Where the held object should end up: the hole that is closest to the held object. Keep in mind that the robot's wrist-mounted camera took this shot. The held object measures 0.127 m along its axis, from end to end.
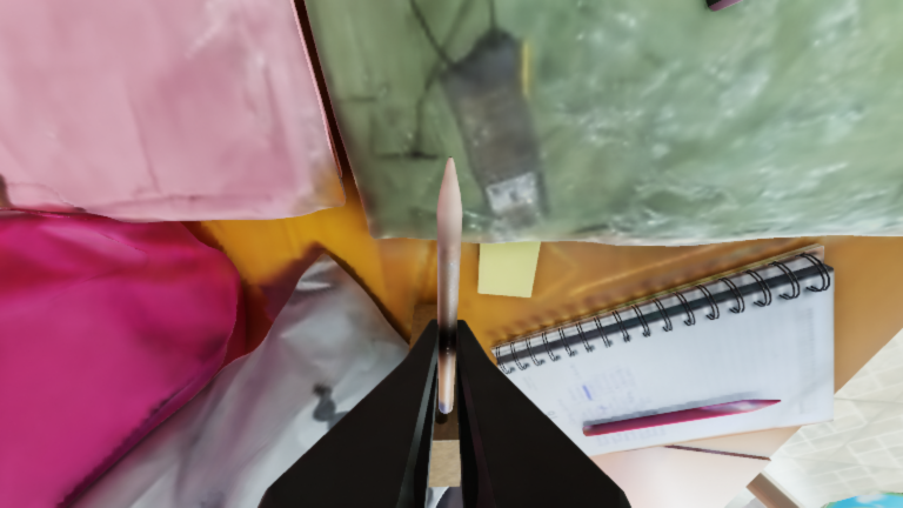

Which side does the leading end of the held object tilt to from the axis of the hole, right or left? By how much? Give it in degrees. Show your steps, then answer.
Leading end at (445,407)
50 mm back along its center line: (446,347)
If it were straight, that would be at (448,336)
The difference has a component of 1.0 px left
At about 2.4 px/mm, that's 1.0 / 2.4 = 0.4 mm
Its tail end leans asin(0.4 / 50) = 0° that way
Answer: 0°

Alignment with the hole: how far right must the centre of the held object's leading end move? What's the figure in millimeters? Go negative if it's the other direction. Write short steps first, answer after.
Leading end at (445,407), hole at (440,416)
Gap along the axis ≈ 2.9 mm
Pushed straight in, it lands at (445,411)
Its miss has a component of 4.5 px right
Scale that way ≈ 1.95 px/mm
Offset = 4.5 / 1.95 = 2.3 mm
Answer: -2.3

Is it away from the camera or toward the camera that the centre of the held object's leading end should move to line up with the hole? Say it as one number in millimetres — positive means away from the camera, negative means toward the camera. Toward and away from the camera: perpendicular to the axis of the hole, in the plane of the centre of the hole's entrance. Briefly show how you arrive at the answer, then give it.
Leading end at (445,407), hole at (440,416)
Gap along the axis ≈ 2.9 mm
Pushed straight in, it lands at (445,411)
Its miss has a component of 5.1 px away from the camera
Scale that way ≈ 1.92 px/mm
Offset = 5.1 / 1.92 = 2.7 mm
Answer: -2.7

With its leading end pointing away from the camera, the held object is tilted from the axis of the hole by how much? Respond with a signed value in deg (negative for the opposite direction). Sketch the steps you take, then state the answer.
If it were straight, the held object would be seen about 32° from end-on
It's seen about 26° from end-on
Its tail end leans 32 - 26 = 6° toward the camera, so its leading end points away from the camera
Answer: 6
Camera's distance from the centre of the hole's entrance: 16.5 cm
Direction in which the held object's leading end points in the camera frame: [-0.02, 0.81, 0.58]
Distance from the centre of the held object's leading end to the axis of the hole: 3.5 mm
